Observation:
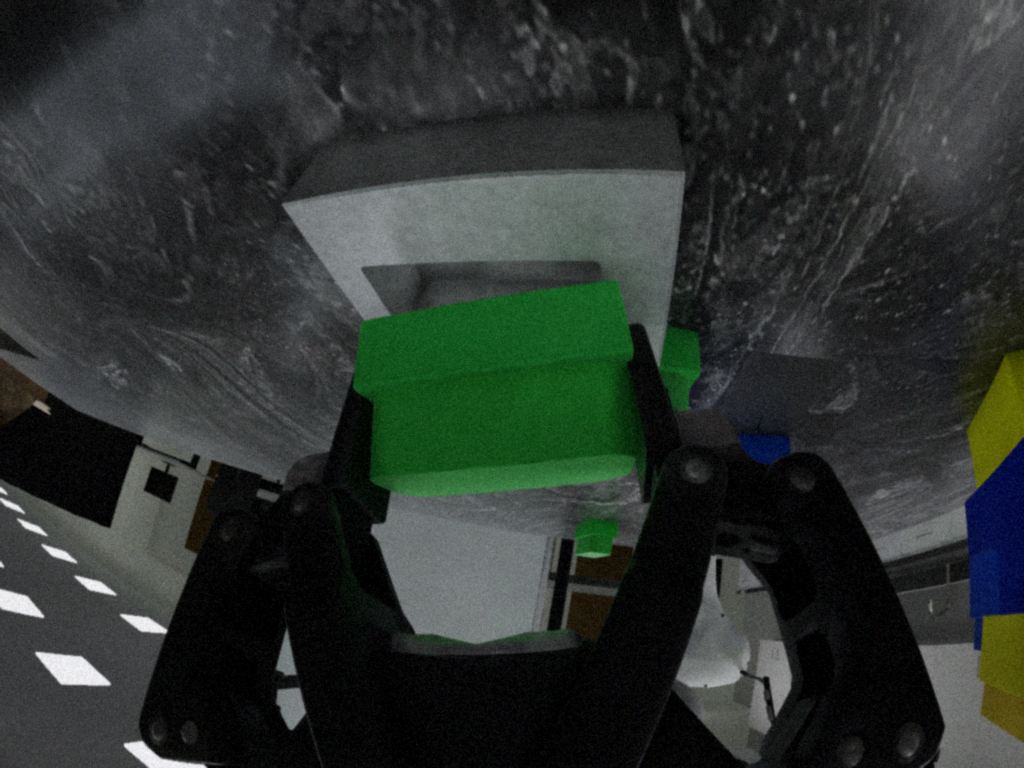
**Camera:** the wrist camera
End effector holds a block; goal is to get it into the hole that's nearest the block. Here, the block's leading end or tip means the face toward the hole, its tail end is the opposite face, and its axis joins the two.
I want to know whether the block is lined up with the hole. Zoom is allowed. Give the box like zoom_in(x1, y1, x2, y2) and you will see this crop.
zoom_in(200, 110, 780, 690)
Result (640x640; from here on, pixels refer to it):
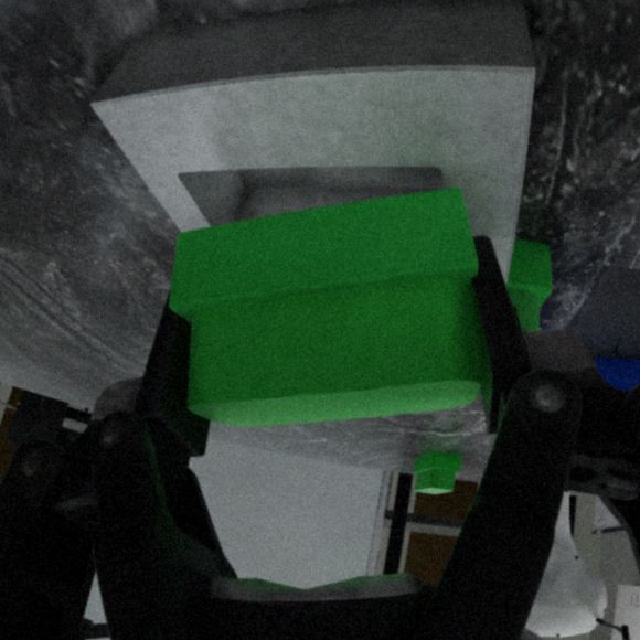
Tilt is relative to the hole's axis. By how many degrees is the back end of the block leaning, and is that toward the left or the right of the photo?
14°, toward the right.
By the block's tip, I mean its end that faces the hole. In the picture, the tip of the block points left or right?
left
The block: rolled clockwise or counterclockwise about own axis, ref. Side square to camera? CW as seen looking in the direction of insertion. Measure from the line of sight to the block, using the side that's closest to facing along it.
Counterclockwise
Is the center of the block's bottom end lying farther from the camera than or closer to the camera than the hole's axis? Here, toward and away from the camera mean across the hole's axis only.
Closer
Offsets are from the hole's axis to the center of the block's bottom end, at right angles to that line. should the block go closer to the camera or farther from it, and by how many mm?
farther from the camera, 3 mm
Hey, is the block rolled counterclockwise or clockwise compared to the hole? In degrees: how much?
1° clockwise
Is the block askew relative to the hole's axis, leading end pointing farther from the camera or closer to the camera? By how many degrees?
1° closer
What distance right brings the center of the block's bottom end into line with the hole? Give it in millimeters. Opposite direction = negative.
-5
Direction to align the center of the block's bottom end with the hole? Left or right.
Left
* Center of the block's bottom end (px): (326, 245)
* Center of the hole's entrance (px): (313, 212)
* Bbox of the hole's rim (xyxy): [175, 167, 445, 254]
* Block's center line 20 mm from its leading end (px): (330, 324)
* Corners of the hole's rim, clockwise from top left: (175, 173), (442, 167), (445, 254), (224, 246)
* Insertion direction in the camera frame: [0.17, -0.88, 0.45]
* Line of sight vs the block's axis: 59°
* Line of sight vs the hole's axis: 54°
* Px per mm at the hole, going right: 4.0
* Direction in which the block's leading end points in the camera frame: [-0.06, -0.91, 0.41]
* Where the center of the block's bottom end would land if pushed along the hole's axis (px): (334, 211)
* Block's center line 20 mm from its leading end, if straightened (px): (309, 321)
